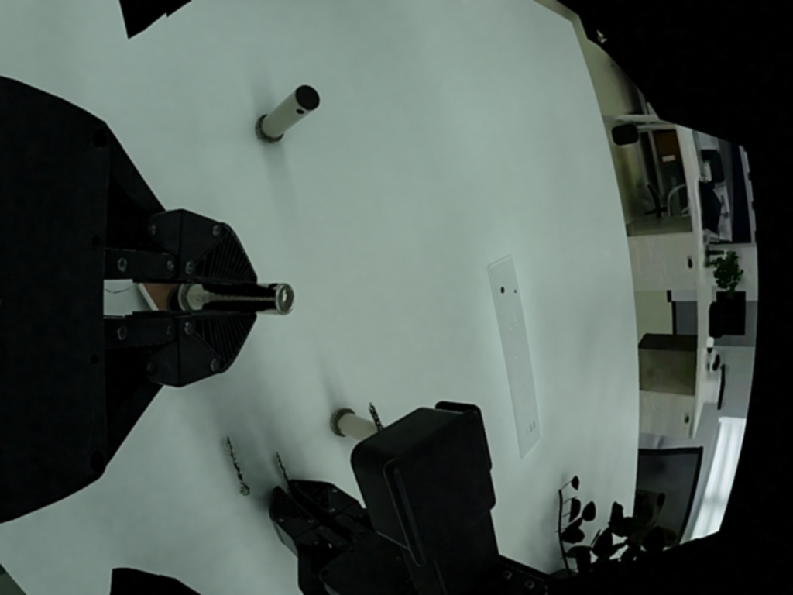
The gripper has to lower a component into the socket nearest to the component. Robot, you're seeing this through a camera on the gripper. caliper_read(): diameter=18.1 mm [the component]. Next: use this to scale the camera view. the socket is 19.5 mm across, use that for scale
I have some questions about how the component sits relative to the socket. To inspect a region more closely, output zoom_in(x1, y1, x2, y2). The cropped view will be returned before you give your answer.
zoom_in(110, 230, 300, 420)
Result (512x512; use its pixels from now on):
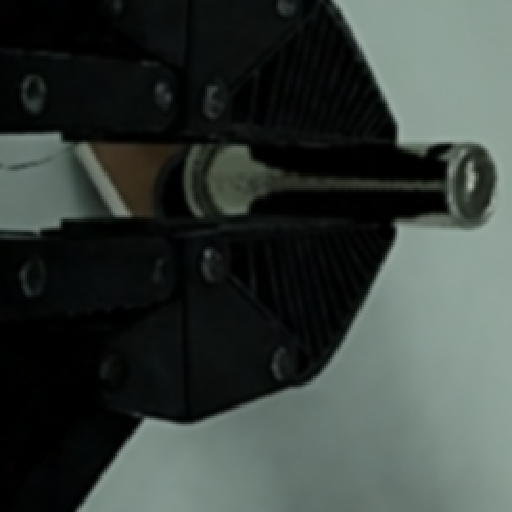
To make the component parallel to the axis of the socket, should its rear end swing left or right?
Left
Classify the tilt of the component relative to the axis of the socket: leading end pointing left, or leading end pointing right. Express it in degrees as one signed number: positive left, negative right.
28
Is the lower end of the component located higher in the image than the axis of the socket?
Yes
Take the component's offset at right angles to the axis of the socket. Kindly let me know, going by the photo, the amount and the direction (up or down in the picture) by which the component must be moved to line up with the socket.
Down, 4.0 mm
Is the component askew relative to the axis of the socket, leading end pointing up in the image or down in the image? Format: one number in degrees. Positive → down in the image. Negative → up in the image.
-1
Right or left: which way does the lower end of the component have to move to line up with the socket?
Right
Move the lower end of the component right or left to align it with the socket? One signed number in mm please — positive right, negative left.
4.0
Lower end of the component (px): (217, 179)
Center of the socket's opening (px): (203, 198)
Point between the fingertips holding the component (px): (337, 181)
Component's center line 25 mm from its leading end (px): (304, 181)
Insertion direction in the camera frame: [-0.66, 0.00, 0.75]
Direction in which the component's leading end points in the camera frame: [-0.93, -0.02, 0.36]
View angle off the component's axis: 40°
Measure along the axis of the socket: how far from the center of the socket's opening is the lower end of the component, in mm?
Can't tell exactly when looking along the axis: about 26 to 52 mm. A look from the side would help.
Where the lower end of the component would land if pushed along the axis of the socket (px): (186, 180)
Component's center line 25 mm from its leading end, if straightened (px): (245, 178)
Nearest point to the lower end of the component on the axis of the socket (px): (236, 200)
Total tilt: 28°
